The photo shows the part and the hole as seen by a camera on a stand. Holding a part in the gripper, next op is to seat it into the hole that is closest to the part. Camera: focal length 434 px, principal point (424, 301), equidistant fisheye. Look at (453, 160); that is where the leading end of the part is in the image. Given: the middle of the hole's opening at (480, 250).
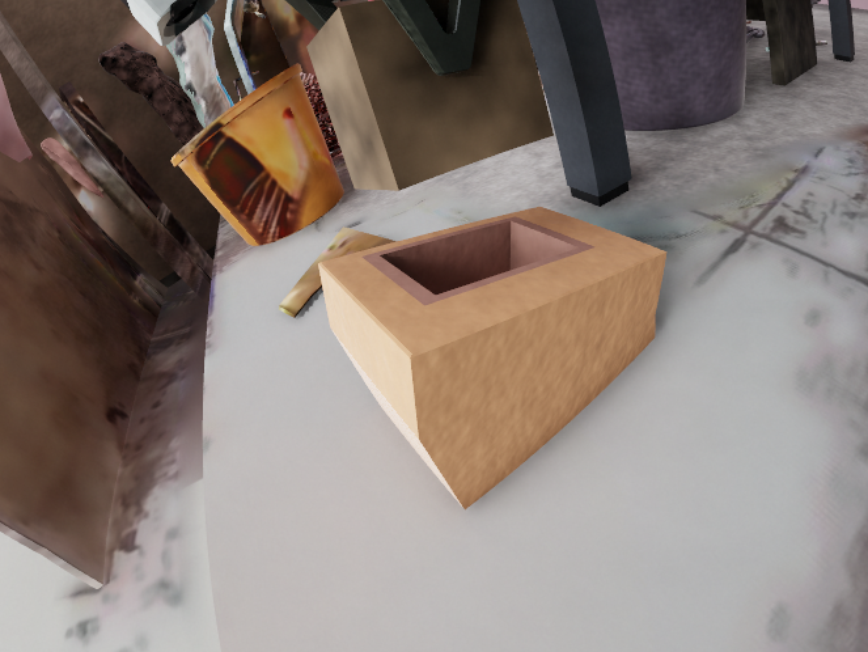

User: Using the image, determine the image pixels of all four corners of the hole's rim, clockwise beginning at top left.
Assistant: (379, 255), (510, 220), (578, 247), (435, 295)

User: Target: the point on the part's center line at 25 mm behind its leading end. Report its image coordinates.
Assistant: (437, 107)

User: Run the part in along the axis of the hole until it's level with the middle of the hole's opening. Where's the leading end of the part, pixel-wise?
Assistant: (456, 246)

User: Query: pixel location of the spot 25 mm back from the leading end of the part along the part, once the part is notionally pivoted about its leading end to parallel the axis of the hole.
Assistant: (450, 105)

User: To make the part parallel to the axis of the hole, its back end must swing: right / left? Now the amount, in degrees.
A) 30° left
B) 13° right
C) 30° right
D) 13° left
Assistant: B

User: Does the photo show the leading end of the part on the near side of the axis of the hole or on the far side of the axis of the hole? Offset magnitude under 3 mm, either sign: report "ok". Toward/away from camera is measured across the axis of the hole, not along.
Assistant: Far side

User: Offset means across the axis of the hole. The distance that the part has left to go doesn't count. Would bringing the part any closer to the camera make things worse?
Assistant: No

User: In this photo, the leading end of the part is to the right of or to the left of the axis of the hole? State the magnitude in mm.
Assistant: Left, 11.2 mm

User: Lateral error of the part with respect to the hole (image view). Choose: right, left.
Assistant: Left

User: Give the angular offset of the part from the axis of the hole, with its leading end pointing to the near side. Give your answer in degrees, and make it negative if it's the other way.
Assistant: 2

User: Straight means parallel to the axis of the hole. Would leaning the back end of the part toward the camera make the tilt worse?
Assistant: No

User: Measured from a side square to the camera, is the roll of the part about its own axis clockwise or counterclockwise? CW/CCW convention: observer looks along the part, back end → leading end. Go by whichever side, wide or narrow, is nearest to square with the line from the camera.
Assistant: Counterclockwise

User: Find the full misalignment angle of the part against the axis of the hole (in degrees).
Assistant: 13°
